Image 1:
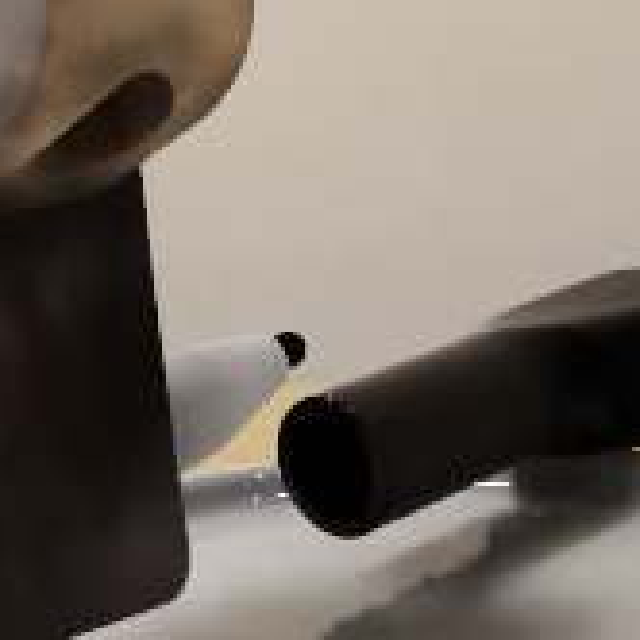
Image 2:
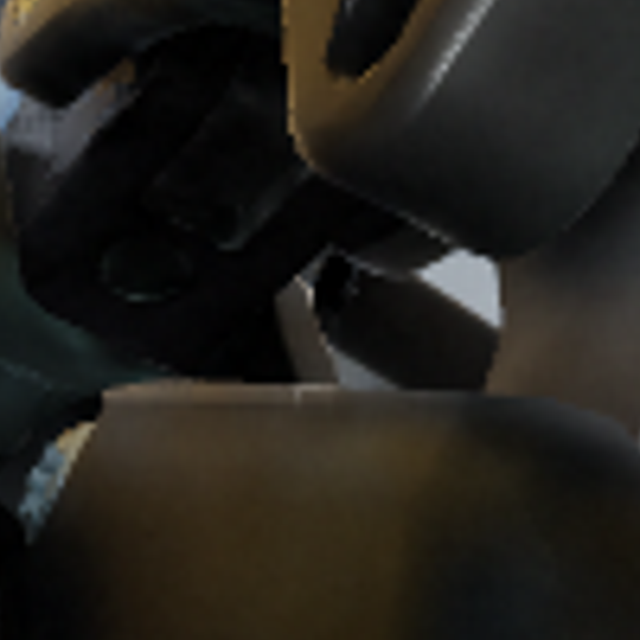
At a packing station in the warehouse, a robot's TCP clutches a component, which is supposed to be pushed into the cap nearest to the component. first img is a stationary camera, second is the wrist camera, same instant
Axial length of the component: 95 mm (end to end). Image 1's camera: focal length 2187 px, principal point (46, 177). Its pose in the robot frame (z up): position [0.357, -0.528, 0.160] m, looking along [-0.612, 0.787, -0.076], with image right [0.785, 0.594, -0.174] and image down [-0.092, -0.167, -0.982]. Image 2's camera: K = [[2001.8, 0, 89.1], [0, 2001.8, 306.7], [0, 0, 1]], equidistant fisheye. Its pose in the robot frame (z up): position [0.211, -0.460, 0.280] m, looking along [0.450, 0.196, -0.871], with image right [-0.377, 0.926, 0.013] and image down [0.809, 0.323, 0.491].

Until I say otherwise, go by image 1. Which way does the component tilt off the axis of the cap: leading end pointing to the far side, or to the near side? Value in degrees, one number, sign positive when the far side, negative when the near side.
2
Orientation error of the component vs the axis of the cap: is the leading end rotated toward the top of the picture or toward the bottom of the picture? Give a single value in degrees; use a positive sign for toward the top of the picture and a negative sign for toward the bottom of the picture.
6
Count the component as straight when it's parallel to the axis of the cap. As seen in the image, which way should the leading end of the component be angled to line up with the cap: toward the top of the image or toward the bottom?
bottom
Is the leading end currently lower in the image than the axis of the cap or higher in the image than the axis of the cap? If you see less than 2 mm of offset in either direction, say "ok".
higher
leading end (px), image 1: (305, 340)
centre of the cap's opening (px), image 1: (329, 468)
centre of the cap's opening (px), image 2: (329, 283)
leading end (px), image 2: (342, 332)
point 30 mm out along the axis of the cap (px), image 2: (46, 108)
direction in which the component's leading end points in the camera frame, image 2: [0.86, 0.48, 0.17]
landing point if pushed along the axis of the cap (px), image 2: (342, 332)
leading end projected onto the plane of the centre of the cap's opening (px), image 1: (305, 340)
